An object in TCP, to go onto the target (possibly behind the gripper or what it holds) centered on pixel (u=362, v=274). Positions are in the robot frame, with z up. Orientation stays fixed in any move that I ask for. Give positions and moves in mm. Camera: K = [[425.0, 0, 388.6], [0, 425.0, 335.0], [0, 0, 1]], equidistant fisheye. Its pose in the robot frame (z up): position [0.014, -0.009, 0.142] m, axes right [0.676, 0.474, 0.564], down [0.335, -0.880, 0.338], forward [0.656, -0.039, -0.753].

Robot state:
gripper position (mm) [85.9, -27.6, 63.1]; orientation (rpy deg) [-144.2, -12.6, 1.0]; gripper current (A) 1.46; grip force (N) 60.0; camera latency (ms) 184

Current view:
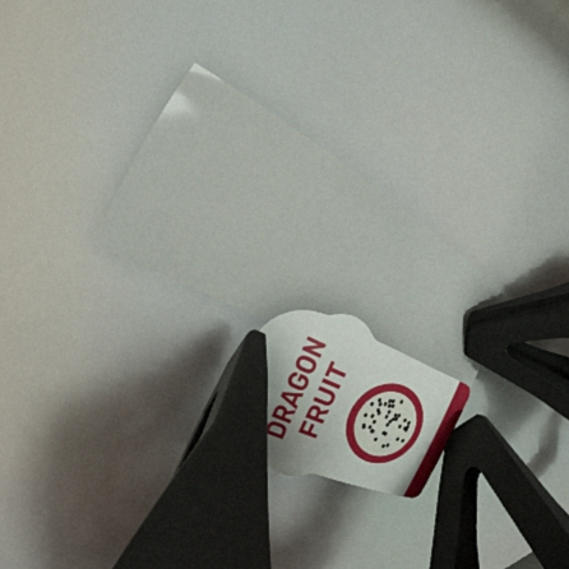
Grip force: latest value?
60.0 N

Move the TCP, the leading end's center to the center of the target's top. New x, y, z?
[81.4, 5.5, 43.1]
